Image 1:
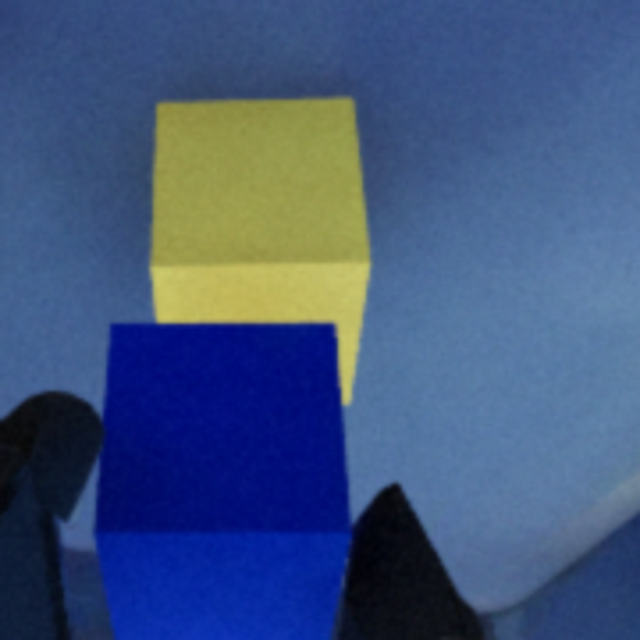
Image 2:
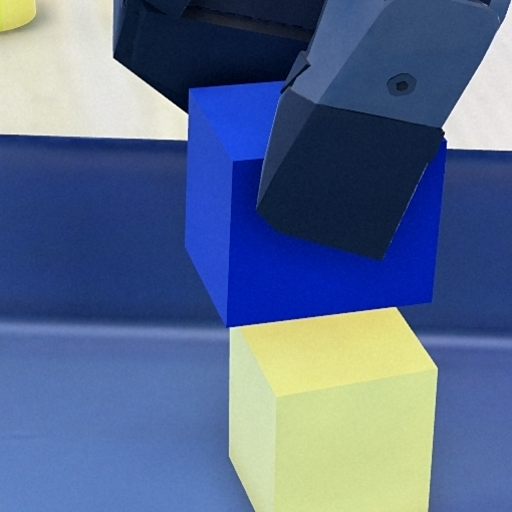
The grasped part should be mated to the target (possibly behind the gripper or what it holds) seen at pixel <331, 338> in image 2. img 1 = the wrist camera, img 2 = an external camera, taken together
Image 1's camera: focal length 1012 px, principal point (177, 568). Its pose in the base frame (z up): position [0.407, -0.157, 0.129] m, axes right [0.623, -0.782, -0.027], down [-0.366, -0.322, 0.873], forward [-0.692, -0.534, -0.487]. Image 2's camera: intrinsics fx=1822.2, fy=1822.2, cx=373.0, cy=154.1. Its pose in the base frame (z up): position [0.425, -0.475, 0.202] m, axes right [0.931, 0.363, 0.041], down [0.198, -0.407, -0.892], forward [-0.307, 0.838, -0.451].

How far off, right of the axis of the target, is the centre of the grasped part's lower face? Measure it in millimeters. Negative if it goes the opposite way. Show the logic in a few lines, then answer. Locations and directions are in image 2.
Leading end at (306, 274), target at (331, 338)
Gap along the axis ≈ 10.4 mm
Pushed straight on, it lands at (304, 326)
Its miss has a component of 27.0 px left
Scale that way ≈ 5.84 px/mm
Offset = 27.0 / 5.84 = 4.6 mm
Answer: -4.6
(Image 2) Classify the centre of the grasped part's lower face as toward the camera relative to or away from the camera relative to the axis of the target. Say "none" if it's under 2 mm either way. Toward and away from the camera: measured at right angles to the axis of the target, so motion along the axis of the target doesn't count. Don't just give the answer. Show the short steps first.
Image 2: leading end at (306, 274), target at (331, 338)
Image 1: leading end at (222, 417), target at (258, 342)
Let g be the gap along the axis, d the offset away from image 2's camera, and s the offset to the right in image 2
s ≈ -4.6 mm
In image 2 it looks 10.6 mm out along the axis: 0.84 g + 0.54 d = 10.6
In image 1 it looks -5.0 mm across the axis (right is positive): -0.93 d + 0.36 s = -5.0
Solving: g = 10.3 mm, d = 3.6 mm
Answer: Away
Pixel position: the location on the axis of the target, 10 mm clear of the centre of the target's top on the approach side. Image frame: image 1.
(259, 399)
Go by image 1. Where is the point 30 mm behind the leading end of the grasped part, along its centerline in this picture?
(221, 612)
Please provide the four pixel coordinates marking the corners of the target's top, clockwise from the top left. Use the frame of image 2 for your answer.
(227, 309), (381, 285), (439, 368), (275, 396)
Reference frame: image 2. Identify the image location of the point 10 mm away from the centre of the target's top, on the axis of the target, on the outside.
(332, 287)
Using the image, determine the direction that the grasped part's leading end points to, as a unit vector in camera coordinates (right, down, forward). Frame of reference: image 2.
[-0.07, 0.89, 0.44]
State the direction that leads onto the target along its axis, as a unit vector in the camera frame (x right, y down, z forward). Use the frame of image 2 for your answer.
[-0.04, 0.89, 0.45]
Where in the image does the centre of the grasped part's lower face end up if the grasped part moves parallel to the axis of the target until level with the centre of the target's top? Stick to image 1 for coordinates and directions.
(223, 358)
